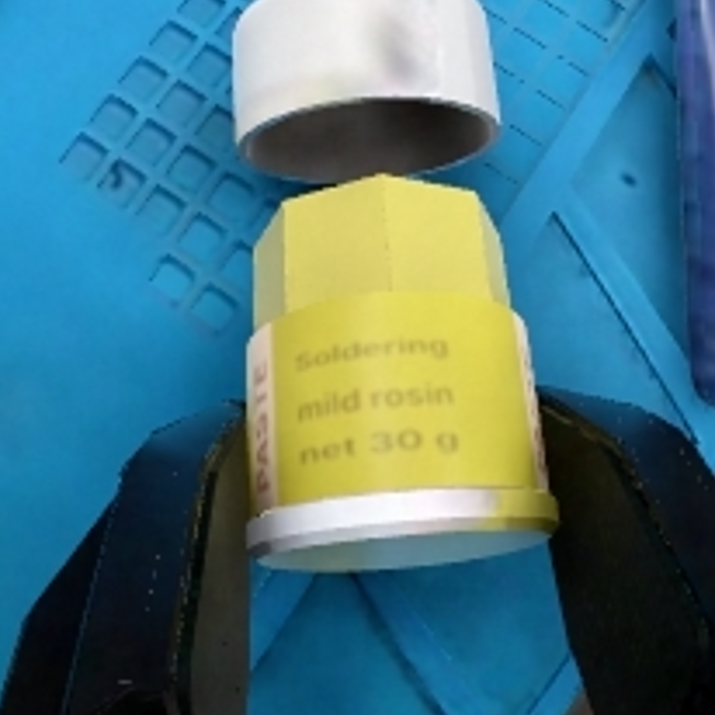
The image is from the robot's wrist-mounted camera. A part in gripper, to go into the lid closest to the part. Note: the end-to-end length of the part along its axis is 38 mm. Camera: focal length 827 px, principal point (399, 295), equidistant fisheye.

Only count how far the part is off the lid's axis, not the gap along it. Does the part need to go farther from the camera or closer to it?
Farther from the camera, by 2.3 mm.
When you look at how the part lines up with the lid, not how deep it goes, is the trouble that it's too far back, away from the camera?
No
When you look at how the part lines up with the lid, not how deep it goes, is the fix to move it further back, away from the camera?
Yes
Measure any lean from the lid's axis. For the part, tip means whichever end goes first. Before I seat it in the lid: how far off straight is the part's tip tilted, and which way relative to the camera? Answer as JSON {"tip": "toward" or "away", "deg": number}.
{"tip": "away", "deg": 16}
